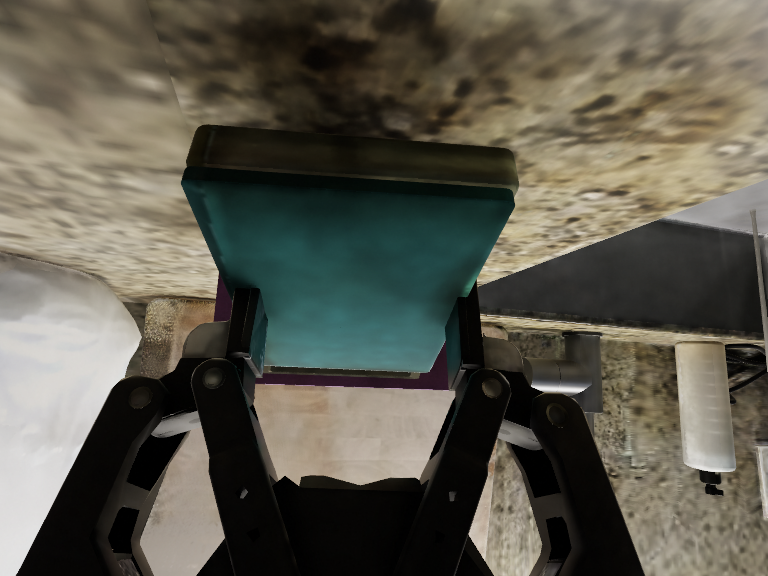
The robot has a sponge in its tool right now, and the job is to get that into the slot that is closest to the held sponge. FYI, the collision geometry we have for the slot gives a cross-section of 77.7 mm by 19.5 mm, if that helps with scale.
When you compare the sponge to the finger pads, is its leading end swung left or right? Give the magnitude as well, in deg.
0 degrees

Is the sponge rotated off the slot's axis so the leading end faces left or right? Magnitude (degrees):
Right, 1 degree

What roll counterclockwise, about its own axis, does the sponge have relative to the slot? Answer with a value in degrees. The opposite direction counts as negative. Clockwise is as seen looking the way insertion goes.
-1

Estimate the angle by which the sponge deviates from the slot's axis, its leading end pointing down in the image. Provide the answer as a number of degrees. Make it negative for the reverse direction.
19

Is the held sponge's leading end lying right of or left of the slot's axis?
Right

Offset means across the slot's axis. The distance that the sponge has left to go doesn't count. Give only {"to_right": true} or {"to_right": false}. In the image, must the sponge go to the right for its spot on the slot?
{"to_right": false}

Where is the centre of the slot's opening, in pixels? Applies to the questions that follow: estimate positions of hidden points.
(344, 355)

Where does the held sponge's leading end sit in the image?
(347, 352)

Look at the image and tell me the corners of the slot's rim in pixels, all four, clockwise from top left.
(270, 334), (416, 340), (416, 377), (267, 371)

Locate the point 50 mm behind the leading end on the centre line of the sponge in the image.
(350, 299)

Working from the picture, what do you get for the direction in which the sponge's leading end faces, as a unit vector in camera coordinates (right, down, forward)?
[-0.09, 0.49, 0.87]

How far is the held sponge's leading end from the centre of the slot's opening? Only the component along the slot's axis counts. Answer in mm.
Can't tell exactly when looking along the axis: about 17 to 43 mm. A side view would help.

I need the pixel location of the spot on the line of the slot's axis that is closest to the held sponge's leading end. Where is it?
(345, 352)

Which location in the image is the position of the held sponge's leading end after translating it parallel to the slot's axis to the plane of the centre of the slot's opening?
(345, 355)

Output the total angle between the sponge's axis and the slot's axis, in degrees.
19 degrees
